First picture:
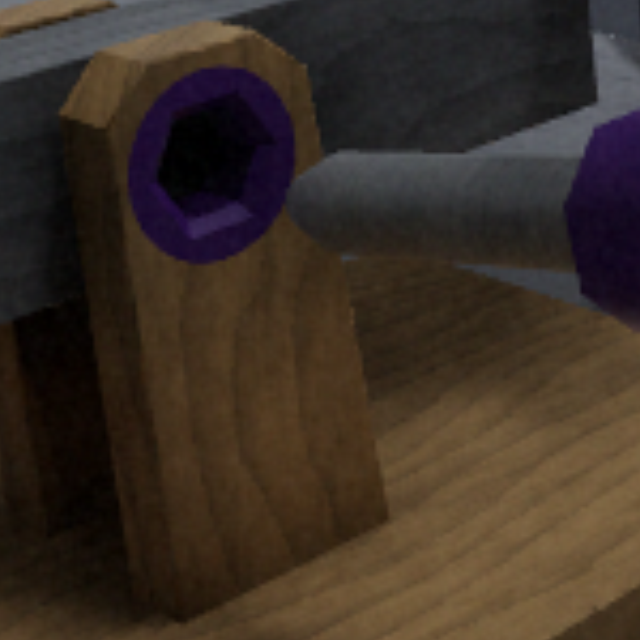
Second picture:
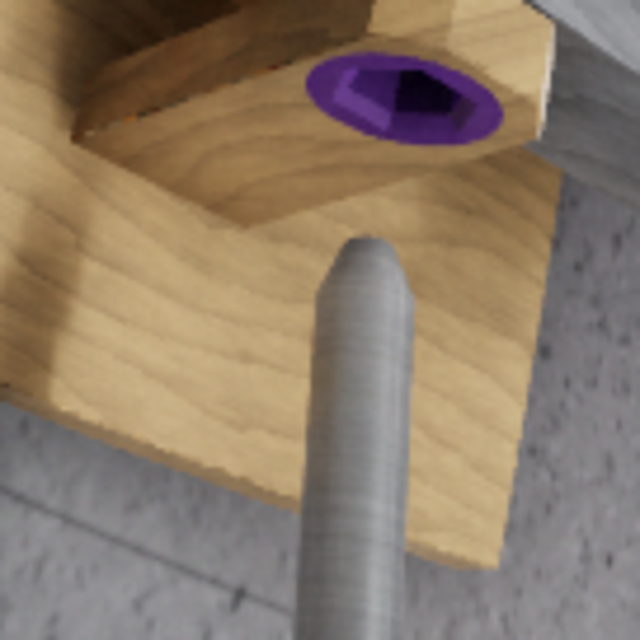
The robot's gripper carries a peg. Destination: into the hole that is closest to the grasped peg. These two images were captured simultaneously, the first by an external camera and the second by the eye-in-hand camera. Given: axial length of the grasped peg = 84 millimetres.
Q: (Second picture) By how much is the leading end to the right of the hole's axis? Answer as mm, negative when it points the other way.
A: -0.5
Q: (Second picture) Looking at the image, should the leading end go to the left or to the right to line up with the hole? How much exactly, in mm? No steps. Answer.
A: 0.5 mm right
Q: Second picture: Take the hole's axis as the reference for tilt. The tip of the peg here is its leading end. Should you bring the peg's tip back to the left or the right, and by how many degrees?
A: The right, 8°
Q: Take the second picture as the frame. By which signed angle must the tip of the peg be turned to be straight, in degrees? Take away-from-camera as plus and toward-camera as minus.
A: -4°
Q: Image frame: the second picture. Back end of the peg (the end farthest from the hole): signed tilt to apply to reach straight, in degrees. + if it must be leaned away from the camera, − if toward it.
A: 4°
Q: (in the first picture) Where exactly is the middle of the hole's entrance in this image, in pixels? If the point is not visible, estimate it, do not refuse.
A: (213, 164)
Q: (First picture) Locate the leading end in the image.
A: (304, 201)
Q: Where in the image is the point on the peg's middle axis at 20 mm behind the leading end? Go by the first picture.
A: (472, 209)
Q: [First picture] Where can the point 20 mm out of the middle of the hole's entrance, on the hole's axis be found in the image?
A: (355, 209)
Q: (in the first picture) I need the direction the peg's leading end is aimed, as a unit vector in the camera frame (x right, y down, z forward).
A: [-0.67, 0.06, 0.74]
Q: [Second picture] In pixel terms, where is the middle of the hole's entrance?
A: (404, 99)
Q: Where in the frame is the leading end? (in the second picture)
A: (367, 244)
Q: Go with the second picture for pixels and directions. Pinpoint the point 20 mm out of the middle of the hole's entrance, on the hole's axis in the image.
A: (358, 319)
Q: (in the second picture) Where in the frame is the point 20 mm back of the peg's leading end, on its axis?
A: (355, 478)
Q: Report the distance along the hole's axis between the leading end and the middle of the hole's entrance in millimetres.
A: 13.4 mm
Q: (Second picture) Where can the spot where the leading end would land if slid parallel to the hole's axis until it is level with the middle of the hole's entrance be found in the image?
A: (398, 99)
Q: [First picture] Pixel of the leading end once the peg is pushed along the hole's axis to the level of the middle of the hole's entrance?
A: (212, 171)
